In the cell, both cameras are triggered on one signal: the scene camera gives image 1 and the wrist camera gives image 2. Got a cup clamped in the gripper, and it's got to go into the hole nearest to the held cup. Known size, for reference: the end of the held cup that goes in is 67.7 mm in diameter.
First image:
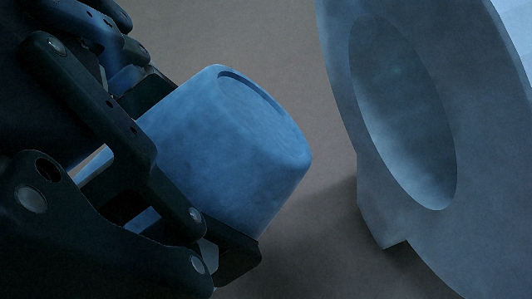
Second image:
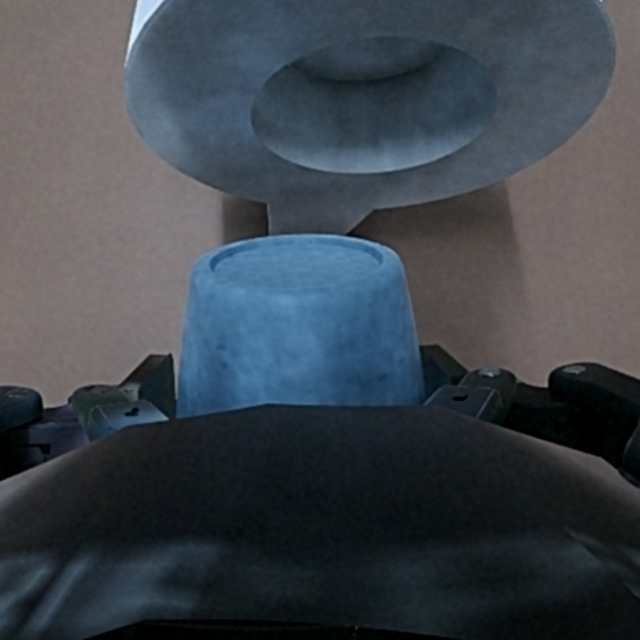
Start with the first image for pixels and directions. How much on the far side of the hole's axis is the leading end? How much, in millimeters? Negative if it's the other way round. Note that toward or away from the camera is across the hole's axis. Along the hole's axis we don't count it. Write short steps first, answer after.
The first image: leading end at (263, 112), hole at (394, 114)
The second image: leading end at (296, 258), hole at (375, 117)
Let g be the gap along the axis, d the offset away from the first image's camera, and s the offset downward in the first image
s ≈ -17.7 mm
In the first image it looks 42.9 mm out along the axis: 0.94 g + 0.35 d + 0.02 s = 42.9
In the second image it looks -23.2 mm across the axis (right is positive): -0.79 d + 0.62 s = -23.2
Solving: g = 40.3 mm, d = 15.5 mm
Final answer: +15.5
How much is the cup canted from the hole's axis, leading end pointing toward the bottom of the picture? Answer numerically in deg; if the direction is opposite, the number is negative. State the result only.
-22
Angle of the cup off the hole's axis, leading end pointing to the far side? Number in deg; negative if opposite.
-26
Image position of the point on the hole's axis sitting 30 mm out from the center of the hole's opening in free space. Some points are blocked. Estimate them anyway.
(314, 146)
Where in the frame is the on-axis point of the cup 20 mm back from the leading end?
(229, 147)
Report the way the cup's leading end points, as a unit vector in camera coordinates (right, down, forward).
[0.67, -0.66, -0.35]
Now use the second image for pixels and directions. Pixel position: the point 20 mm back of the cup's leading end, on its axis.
(298, 331)
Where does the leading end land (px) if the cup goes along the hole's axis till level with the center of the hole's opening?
(292, 119)
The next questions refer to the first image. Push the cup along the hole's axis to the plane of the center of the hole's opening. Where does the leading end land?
(362, 74)
